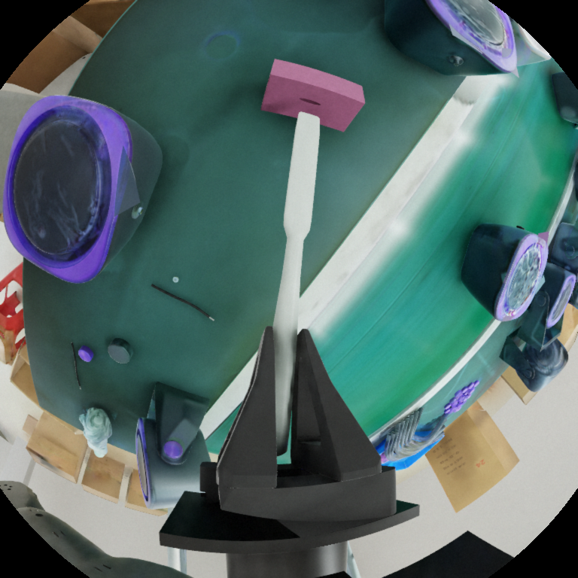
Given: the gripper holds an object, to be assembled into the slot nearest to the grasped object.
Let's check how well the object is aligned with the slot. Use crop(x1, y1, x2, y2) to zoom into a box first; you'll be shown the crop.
crop(260, 80, 360, 180)
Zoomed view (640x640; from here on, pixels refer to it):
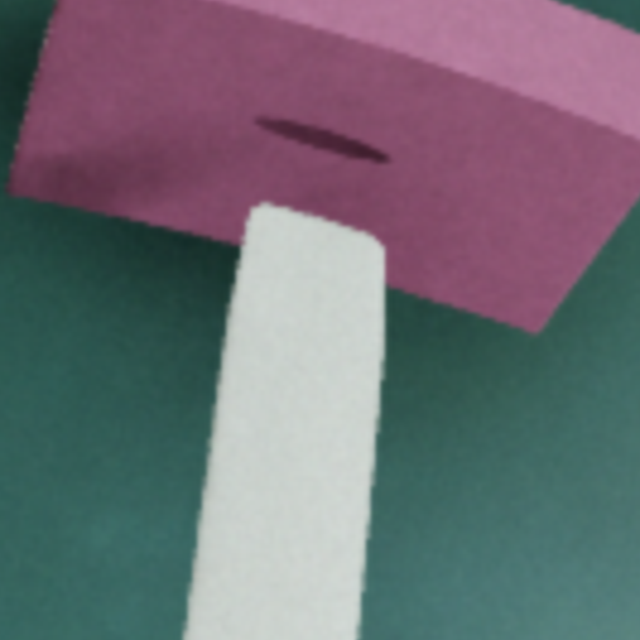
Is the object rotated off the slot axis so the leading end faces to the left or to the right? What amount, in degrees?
Right, 2°
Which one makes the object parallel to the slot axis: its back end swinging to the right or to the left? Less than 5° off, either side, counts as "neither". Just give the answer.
neither
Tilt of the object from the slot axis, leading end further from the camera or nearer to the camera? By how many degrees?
Nearer, 2°
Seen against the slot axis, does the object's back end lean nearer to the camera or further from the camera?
Further
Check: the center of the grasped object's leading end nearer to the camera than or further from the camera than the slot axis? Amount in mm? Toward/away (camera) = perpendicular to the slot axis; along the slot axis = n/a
Nearer, 3 mm
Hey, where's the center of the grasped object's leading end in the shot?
(319, 220)
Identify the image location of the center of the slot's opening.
(322, 139)
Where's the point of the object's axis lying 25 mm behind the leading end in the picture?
(303, 365)
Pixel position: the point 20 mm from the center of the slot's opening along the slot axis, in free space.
(316, 233)
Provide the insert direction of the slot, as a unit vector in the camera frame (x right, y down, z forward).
[0.08, -0.99, 0.14]
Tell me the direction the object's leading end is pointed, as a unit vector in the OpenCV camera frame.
[0.11, -0.99, 0.11]
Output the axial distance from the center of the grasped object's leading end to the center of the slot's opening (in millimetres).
21 mm
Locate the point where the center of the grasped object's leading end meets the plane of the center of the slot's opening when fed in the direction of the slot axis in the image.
(325, 121)
